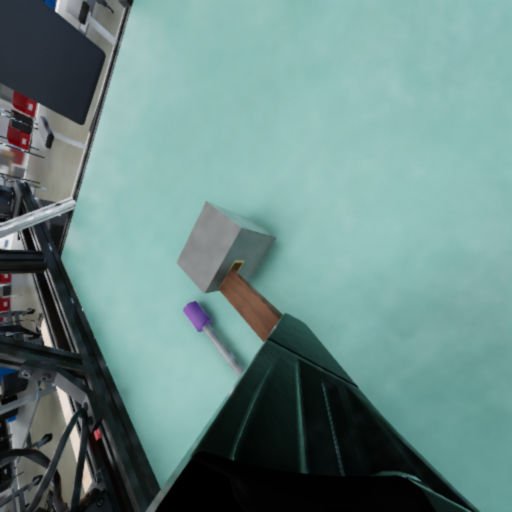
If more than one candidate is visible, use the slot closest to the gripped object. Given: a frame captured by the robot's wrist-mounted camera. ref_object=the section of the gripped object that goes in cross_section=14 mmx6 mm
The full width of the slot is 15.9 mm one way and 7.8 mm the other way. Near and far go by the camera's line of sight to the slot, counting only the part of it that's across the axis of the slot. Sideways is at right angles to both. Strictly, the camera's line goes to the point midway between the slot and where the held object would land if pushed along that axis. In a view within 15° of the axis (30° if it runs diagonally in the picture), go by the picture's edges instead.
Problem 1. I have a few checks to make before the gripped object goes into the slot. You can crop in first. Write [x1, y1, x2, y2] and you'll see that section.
[170, 210, 300, 340]
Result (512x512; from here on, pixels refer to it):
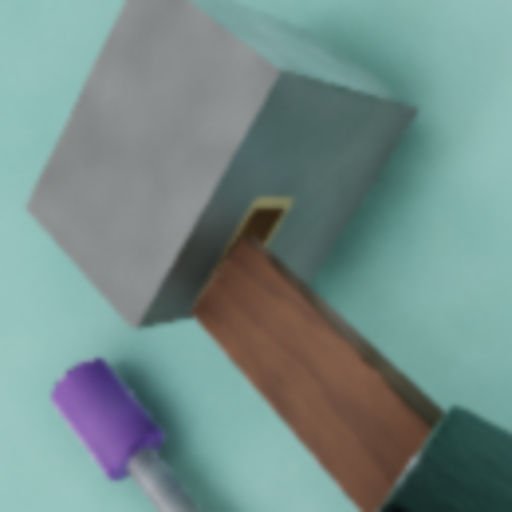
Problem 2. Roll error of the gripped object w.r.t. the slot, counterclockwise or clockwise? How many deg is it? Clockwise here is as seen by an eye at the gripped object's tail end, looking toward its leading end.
Clockwise, 6°
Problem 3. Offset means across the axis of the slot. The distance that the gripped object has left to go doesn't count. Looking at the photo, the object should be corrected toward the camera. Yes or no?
No
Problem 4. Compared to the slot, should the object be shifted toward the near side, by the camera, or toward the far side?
Toward the far side, 3.7 mm.
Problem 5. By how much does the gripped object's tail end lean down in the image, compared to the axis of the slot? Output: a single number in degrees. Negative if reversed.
1
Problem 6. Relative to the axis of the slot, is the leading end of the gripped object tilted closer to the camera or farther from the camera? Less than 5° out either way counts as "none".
none
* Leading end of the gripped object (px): x=221, y=274
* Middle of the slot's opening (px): x=245, y=251
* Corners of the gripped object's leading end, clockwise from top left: x=240, y=233, x=255, y=235, x=203, y=312, x=187, y=312
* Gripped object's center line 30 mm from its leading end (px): x=371, y=427
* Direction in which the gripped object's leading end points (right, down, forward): [-0.69, -0.57, 0.45]
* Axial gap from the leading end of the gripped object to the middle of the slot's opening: 1.8 mm
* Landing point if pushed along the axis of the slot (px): x=213, y=266
